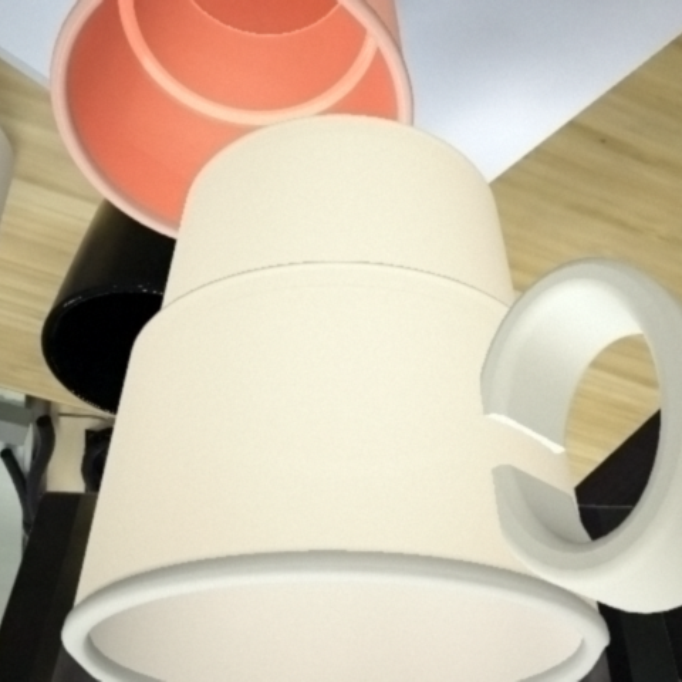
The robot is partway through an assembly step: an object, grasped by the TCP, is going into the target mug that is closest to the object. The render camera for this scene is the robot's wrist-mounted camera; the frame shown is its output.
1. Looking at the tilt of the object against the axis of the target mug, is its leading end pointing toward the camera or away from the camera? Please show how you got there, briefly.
If it were straight, the object would be seen about 41° from end-on
It's seen about 51° from end-on
Its tail end leans 51 - 41 = 10° away from the camera, so its leading end points toward the camera
Answer: toward
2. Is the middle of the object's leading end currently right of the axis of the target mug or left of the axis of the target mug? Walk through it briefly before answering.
Leading end at (340, 219), target mug at (232, 120)
Gap along the axis ≈ 27.5 mm
Pushed straight in, it lands at (345, 114)
Its miss has a component of 111.0 px right
Scale that way ≈ 5.84 px/mm
Offset = 111.0 / 5.84 = 19.0 mm
Answer: right
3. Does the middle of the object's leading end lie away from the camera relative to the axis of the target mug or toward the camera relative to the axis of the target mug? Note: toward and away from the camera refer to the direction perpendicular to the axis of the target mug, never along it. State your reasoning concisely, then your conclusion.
Leading end at (340, 219), target mug at (232, 120)
Gap along the axis ≈ 27.5 mm
Pushed straight in, it lands at (345, 114)
Its miss has a component of 19.1 px toward the camera
Scale that way ≈ 4.88 px/mm
Offset = 19.1 / 4.88 = 3.9 mm
Answer: toward
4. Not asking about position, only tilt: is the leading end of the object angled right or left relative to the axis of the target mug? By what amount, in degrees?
2 deg left
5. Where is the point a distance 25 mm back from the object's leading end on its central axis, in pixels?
(339, 360)
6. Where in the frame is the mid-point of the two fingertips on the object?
(342, 509)
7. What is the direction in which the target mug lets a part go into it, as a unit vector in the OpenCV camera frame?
[0.02, -0.74, 0.68]
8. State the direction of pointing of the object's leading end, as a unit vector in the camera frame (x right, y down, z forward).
[0.01, -0.85, 0.53]
